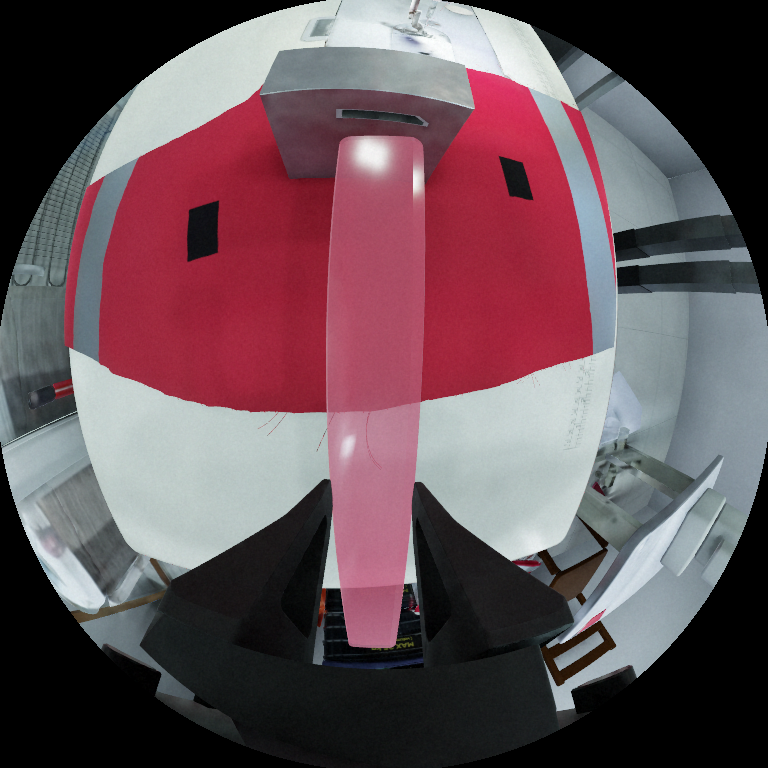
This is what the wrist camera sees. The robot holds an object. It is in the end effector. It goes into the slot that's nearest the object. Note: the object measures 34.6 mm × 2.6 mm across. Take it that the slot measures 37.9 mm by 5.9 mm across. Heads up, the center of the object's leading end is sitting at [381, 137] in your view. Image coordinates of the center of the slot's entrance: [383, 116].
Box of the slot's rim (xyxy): [341, 109, 423, 124]
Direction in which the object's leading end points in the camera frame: [0.03, -0.98, -0.18]
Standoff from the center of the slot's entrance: 18.3 mm
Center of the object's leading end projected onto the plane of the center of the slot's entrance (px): [382, 111]
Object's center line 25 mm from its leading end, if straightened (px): [379, 181]
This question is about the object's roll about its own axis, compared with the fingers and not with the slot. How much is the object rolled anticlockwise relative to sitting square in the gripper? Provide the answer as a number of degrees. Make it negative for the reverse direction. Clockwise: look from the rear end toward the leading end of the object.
1
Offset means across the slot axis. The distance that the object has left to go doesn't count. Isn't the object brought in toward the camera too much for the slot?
Yes
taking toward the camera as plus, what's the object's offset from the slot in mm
+3.2 mm
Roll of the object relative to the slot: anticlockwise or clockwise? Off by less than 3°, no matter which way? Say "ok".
Anticlockwise
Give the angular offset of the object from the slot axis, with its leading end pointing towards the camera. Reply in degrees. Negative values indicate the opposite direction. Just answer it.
-1
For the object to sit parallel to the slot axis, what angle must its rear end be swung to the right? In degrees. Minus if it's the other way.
0
